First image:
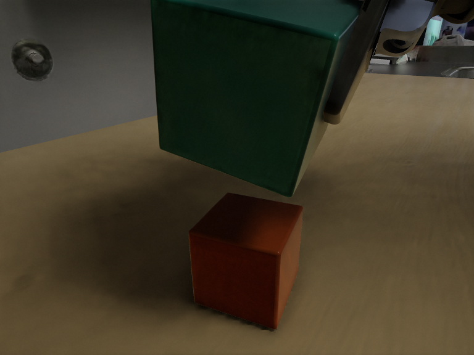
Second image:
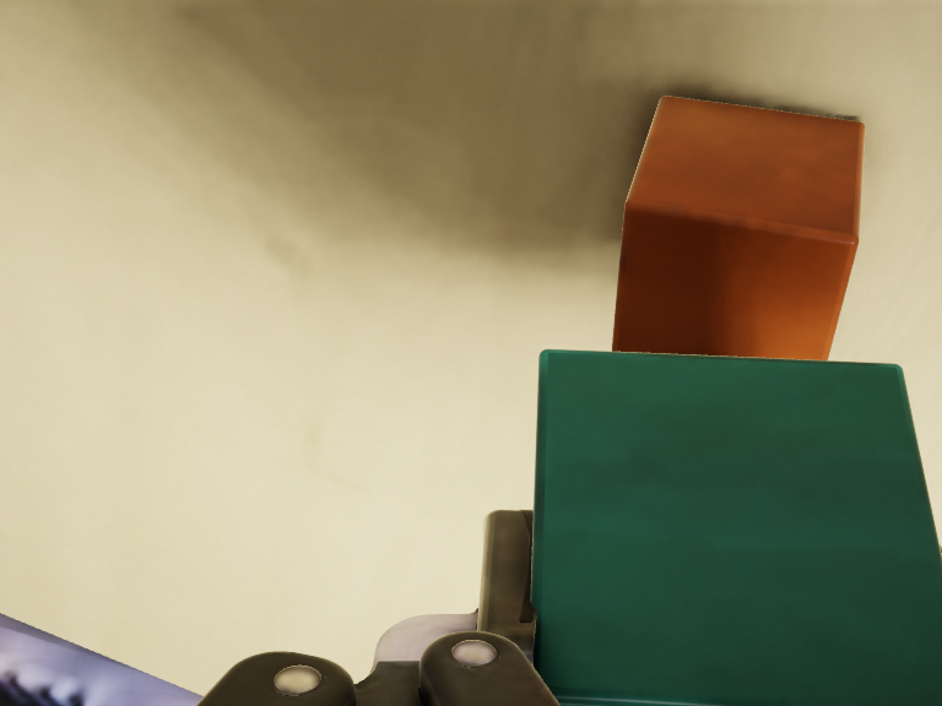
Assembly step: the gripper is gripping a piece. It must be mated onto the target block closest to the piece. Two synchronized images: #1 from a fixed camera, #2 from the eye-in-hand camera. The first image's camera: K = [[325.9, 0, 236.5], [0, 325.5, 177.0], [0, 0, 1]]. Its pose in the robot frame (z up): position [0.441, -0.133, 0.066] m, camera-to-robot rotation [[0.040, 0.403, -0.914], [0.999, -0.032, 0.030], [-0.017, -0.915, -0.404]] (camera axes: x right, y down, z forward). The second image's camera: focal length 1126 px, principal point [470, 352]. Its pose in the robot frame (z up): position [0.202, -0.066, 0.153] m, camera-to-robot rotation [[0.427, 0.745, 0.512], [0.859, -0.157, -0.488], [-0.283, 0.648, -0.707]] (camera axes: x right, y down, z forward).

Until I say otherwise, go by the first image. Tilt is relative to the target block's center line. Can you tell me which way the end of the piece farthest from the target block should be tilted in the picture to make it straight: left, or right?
Left

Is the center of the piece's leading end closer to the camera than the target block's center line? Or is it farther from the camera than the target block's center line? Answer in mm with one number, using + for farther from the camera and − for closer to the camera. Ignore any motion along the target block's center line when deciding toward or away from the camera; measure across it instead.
0

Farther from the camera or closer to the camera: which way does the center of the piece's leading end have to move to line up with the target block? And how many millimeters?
0 mm

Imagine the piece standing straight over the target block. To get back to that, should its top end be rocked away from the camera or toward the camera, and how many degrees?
Away from the camera, 15.4 degrees.

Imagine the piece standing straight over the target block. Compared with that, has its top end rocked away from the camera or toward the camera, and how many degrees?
Toward the camera, 15.4 degrees.

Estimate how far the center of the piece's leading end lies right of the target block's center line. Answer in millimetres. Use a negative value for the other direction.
0

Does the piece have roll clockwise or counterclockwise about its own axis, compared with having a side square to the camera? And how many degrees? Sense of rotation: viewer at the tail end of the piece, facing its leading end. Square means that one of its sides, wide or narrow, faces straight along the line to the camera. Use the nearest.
19.6° clockwise

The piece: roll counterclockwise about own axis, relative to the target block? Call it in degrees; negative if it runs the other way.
-1.4

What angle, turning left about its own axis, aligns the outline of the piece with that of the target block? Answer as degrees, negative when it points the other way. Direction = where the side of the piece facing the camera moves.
-1.4

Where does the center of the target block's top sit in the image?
[249, 217]

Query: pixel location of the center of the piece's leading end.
[249, 140]

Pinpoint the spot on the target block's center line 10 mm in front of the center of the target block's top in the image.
[249, 196]

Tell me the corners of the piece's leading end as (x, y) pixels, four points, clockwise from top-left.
[157, 150], [221, 99], [326, 132], [290, 200]

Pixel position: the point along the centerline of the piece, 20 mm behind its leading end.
[255, 92]

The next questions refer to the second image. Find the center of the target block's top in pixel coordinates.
[724, 309]

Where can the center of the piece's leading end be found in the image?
[696, 444]

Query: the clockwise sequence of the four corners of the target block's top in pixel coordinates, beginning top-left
[623, 201], [863, 239], [816, 409], [606, 369]

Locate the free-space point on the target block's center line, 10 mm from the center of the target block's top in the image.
[716, 345]

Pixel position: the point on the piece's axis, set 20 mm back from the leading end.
[703, 561]

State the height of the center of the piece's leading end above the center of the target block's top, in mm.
35

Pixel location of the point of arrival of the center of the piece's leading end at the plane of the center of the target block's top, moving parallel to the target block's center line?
[724, 307]

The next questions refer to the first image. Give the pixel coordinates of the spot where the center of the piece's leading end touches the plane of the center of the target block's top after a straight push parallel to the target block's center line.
[249, 216]

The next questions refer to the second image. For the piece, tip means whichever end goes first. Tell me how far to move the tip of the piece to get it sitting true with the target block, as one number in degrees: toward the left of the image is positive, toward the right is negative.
-12.2°

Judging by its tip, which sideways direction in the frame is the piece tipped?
Left
